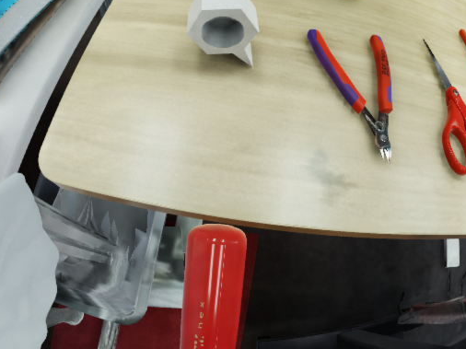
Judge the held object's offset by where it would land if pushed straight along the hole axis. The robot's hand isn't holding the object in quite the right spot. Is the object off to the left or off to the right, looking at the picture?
It's off to the left.
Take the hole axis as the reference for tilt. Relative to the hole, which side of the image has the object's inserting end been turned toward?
Right
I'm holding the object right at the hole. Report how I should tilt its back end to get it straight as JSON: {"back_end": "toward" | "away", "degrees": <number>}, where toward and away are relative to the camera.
{"back_end": "toward", "degrees": 15}
